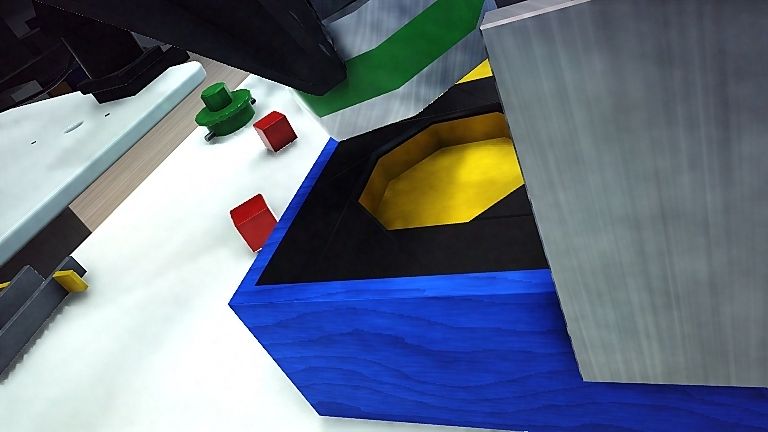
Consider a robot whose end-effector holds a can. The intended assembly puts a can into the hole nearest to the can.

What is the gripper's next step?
Swing the can's upper end 8 degrees right, pivoting on its leading end. Move the can 0.0019 m right and 0.0014 m away from the camera. Then push it straight in.
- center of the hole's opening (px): (445, 159)
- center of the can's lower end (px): (402, 71)
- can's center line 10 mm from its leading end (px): (378, 29)
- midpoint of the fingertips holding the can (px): (362, 24)
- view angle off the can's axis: 70 degrees
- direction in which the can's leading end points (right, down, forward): [0.49, 0.69, 0.53]
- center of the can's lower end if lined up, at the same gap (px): (409, 65)
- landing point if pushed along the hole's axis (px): (439, 165)
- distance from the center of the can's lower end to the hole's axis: 0.0024 m
